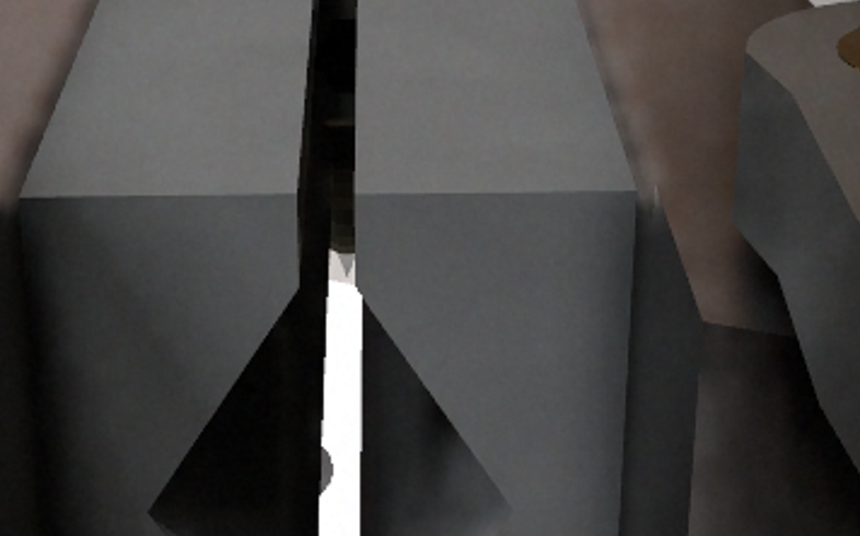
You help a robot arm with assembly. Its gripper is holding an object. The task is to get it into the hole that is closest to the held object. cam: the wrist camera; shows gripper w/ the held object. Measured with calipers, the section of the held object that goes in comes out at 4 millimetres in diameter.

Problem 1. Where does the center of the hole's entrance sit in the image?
(298, 469)

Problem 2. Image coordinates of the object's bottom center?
(347, 278)

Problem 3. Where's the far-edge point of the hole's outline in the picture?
(297, 437)

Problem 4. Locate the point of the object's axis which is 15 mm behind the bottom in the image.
(345, 166)

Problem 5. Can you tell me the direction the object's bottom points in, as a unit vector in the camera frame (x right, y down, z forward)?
[0.05, 0.32, 0.95]

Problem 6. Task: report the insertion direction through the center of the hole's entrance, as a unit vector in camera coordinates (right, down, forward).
[0.05, 0.37, 0.93]

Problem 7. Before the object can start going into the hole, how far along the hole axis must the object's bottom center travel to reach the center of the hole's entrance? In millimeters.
29.6 mm

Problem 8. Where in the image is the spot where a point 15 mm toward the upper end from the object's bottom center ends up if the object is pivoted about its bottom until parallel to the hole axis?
(344, 152)

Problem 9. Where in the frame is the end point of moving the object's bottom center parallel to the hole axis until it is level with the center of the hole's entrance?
(351, 464)

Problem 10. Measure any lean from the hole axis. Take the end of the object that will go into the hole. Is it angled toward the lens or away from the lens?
Away from the lens

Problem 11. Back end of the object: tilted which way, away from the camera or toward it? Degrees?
Toward the camera, 3°

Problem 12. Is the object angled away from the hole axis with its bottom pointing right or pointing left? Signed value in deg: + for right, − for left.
0

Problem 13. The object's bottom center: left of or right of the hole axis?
right
